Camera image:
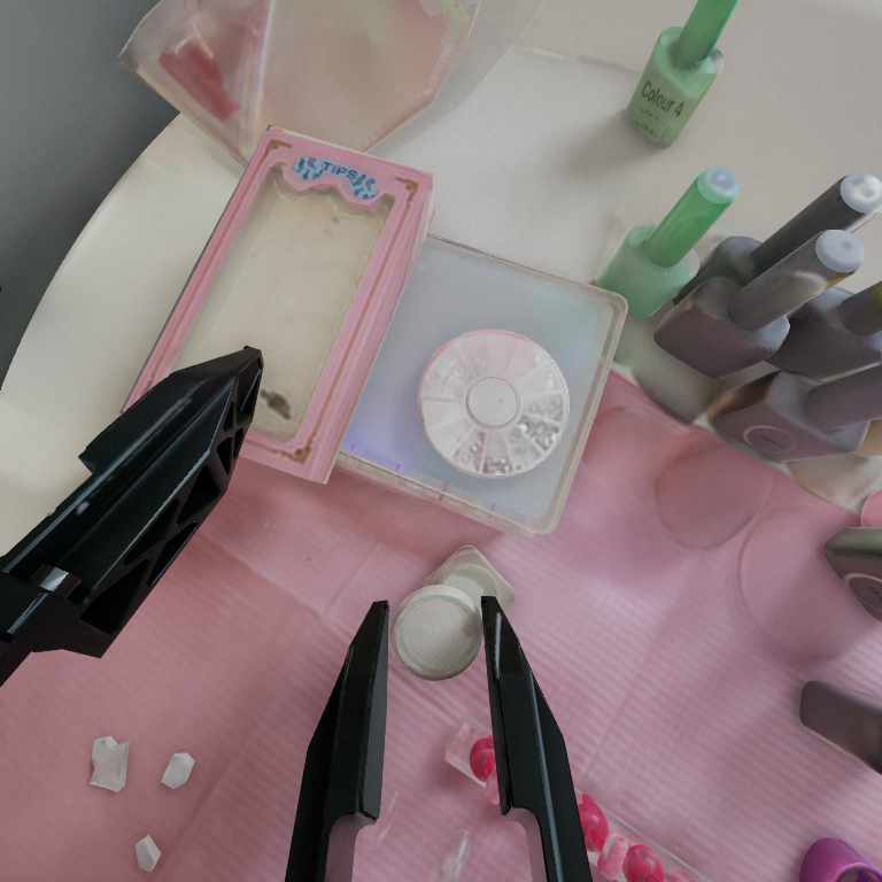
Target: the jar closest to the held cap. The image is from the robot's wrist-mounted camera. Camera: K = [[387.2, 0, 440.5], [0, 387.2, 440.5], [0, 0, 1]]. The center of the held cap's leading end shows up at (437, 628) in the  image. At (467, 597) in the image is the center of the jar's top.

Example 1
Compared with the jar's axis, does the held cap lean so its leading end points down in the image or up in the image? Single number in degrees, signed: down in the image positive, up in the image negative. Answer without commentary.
-10
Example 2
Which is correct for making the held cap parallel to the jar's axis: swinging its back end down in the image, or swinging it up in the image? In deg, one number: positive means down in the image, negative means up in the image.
-10
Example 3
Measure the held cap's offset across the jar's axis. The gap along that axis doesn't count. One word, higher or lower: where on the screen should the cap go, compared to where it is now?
higher
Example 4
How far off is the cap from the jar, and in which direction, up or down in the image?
6.1 mm down
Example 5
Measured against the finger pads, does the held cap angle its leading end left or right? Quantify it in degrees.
0 degrees
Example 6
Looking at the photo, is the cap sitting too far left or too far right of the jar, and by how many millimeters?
Too far left, 11.7 mm
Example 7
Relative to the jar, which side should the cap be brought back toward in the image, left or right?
Right
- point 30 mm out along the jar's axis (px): (473, 619)
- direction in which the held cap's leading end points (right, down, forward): [0.01, -0.01, 1.00]
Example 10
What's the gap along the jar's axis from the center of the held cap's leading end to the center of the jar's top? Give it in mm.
Unclear from nearly end-on: about 12 to 30 mm. A side view would help.
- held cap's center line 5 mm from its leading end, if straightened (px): (437, 632)
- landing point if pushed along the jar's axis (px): (437, 614)
